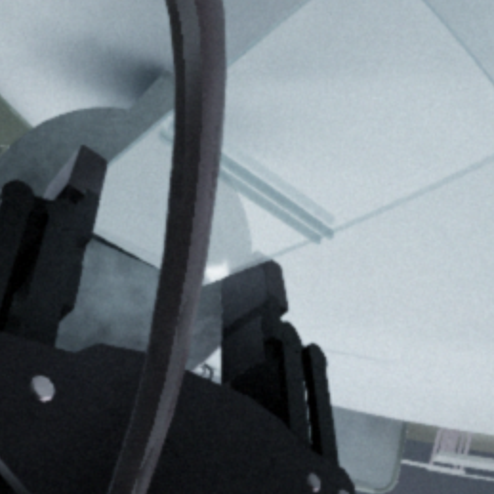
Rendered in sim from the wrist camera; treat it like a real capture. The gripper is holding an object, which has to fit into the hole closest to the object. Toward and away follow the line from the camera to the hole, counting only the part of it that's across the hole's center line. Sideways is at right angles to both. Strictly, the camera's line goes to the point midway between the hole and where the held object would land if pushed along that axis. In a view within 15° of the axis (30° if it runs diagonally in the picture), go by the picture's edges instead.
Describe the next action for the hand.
Tilt the object's tail end 16 degrees to the near side, pivoting on its leading end. Shift the object 2.5 mm toward the top of the picture. Then guide it straight in.
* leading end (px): [129, 250]
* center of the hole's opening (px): [121, 245]
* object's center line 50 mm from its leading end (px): [239, 189]
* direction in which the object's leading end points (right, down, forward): [-0.54, 0.39, 0.75]
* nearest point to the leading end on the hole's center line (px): [126, 242]
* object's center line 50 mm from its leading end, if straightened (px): [197, 214]
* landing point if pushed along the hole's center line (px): [124, 252]
